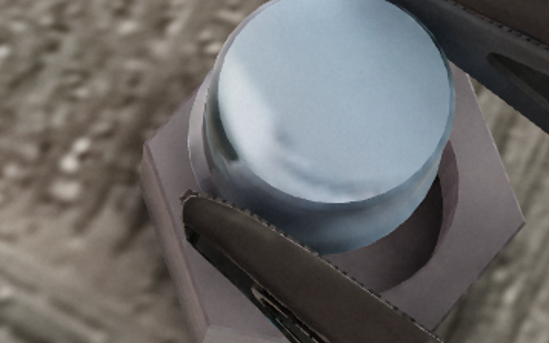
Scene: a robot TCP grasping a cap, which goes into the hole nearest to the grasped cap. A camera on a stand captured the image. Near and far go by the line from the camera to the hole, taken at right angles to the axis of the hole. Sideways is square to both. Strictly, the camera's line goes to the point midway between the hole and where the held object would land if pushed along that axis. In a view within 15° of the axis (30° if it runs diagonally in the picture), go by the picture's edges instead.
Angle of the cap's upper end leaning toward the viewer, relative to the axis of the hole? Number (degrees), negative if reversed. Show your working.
Bottom at (315, 137)
20 mm back along its center line: (334, 85)
If it were straight, that would be at (335, 89)
The difference has a component of 3.0 px away from the viewer
At about 7.6 px/mm, that's 3.0 / 7.6 = 0.4 mm
Its upper end leans asin(0.4 / 20) = 1° that way, so its bottom points toward the viewer
Answer: -1

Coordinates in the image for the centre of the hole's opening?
(337, 182)

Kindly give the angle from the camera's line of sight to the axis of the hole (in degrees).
18 degrees

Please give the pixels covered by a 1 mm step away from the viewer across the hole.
6.6

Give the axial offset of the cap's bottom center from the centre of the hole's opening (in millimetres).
19.4 mm

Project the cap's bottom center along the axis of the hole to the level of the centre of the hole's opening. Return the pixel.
(299, 177)

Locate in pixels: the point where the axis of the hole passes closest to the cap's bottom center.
(356, 143)
